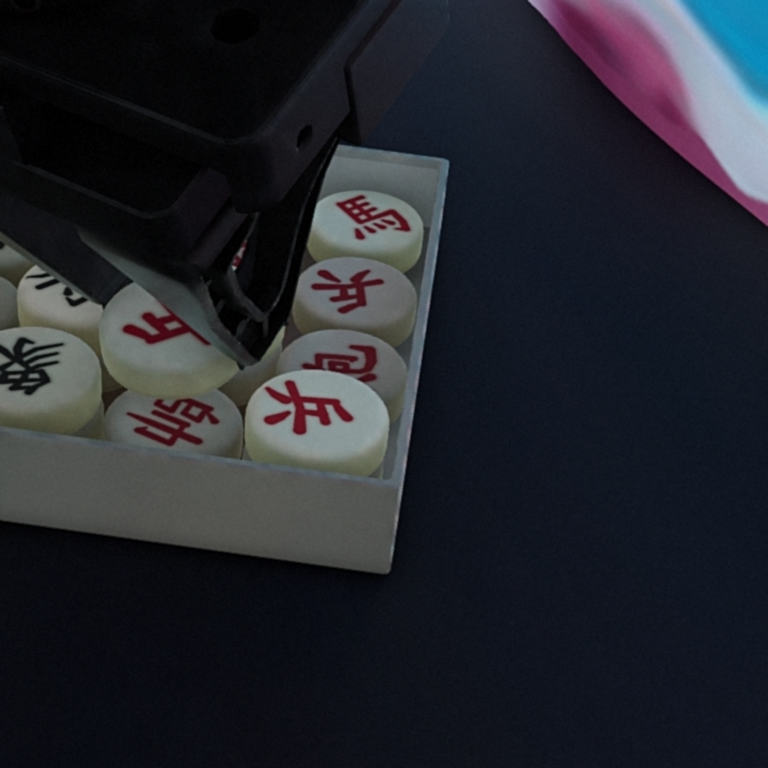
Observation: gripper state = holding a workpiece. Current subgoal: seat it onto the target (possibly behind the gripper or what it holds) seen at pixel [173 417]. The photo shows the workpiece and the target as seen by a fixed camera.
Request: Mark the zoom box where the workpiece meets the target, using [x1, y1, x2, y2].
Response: [30, 210, 290, 470]
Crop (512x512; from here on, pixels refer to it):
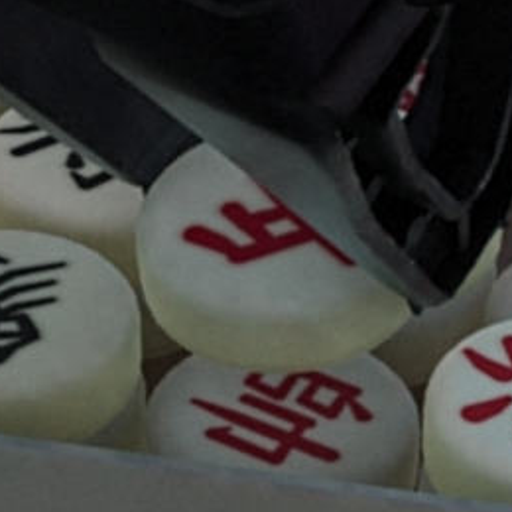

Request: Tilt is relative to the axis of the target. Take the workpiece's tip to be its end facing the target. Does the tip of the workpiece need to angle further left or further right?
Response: Further left

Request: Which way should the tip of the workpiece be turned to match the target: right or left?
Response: Left

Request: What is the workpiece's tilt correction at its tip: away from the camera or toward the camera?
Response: The tip needs 7° toward the camera.
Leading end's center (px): [287, 281]
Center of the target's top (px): [282, 409]
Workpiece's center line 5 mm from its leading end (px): [283, 242]
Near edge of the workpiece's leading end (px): [287, 382]
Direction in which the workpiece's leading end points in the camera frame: [-0.02, 0.71, 0.71]
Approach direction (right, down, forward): [-0.09, 0.78, 0.62]
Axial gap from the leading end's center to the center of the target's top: 15.5 mm
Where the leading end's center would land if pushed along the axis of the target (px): [285, 409]
